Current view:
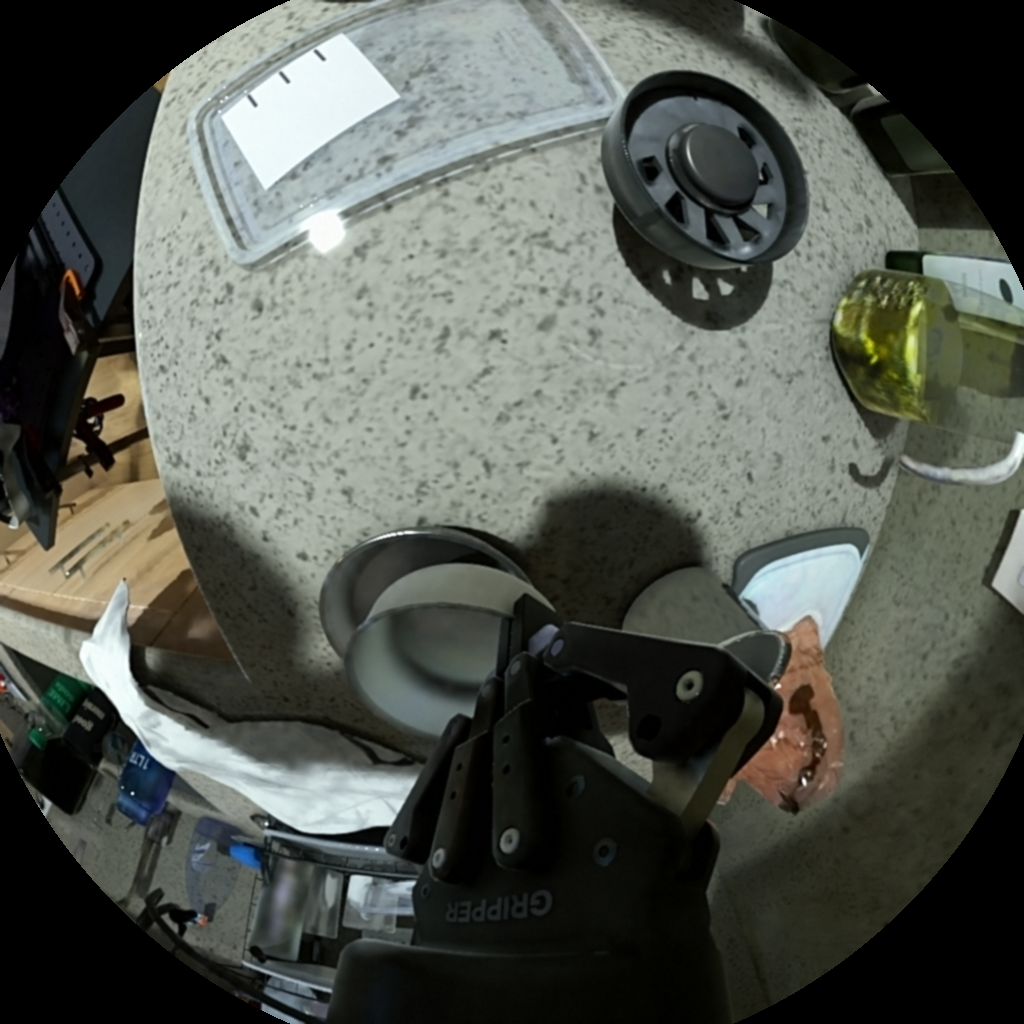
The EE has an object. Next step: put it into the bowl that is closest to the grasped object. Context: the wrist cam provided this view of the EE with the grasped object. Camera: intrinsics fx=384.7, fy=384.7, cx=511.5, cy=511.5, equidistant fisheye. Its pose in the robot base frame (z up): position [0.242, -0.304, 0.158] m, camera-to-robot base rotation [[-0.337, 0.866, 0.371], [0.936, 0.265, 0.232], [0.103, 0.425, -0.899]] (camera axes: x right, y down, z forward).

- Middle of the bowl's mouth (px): (428, 631)
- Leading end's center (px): (468, 631)
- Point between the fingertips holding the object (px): (532, 615)
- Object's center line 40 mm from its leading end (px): (459, 690)
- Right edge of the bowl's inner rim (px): (535, 636)
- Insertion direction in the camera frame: [-0.10, -0.43, 0.90]
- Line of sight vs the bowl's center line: 43 deg
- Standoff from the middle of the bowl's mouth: 0.0121 m
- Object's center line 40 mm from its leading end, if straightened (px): (469, 689)
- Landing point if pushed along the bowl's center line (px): (468, 617)
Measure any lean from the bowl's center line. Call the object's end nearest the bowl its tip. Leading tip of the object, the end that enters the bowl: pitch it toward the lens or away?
Away
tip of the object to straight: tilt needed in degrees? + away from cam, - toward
+2°
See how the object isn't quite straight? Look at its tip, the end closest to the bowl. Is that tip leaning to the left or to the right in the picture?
Right
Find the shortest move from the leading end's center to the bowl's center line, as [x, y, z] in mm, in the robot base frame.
[17.6, -19.1, 0.0]
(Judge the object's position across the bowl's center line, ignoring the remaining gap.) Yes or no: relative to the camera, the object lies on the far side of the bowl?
No
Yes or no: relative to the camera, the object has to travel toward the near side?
No
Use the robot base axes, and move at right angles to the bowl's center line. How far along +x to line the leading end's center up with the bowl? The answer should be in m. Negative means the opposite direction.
0.0176
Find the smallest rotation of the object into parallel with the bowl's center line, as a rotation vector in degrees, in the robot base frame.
[-6, -4, 0]
